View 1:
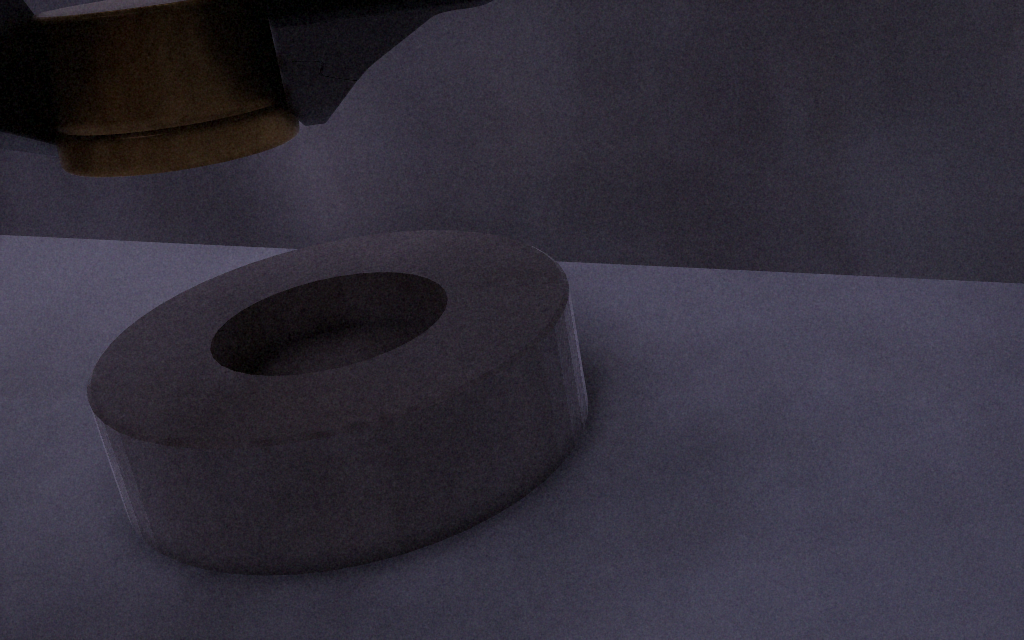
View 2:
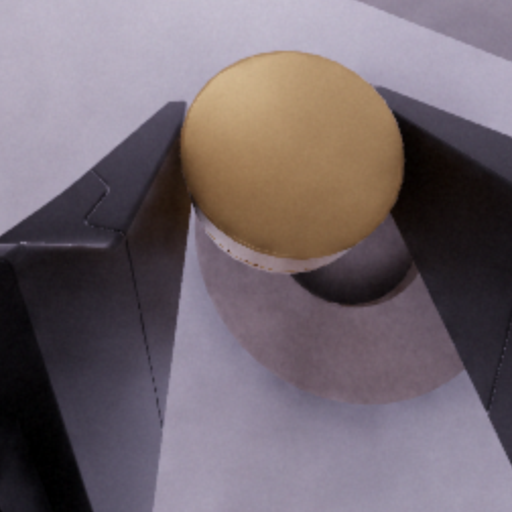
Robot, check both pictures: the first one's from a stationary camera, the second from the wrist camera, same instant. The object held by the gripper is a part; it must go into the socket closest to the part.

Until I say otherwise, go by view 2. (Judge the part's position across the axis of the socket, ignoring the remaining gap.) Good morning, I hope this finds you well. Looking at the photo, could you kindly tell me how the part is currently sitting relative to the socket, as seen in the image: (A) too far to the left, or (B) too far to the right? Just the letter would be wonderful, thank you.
A
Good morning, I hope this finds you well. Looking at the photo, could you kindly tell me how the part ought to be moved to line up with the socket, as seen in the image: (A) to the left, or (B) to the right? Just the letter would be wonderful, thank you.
B
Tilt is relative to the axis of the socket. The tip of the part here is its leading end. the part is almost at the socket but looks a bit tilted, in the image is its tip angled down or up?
its tip is angled down.
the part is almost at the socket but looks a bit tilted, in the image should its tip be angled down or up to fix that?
its tip should be angled up.
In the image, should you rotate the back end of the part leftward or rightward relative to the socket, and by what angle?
Leftward, 3°
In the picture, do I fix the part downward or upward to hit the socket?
Fix it downward in the picture.
